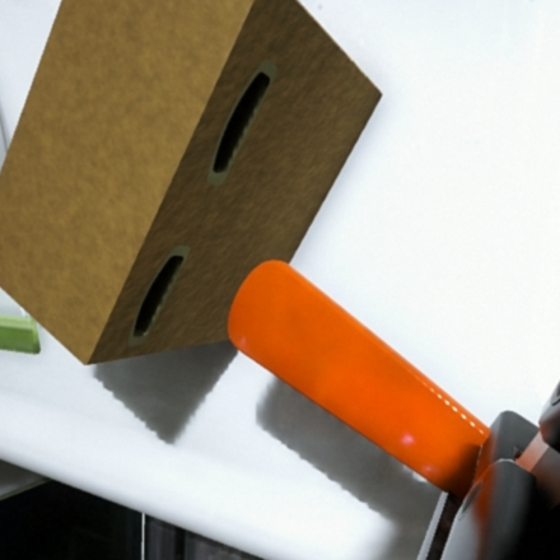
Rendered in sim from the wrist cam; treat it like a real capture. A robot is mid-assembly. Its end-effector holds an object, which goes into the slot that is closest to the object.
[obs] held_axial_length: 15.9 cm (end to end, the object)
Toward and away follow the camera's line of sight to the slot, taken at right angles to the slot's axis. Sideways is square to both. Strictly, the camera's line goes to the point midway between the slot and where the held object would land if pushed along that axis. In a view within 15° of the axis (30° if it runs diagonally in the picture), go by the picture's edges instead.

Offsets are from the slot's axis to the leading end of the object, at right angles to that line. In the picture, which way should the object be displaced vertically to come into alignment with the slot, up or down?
Down

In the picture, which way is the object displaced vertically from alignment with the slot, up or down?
Up

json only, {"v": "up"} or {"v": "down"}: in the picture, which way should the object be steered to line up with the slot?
{"v": "down"}

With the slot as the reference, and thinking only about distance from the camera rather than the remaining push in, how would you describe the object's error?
Closer to the camera than the target
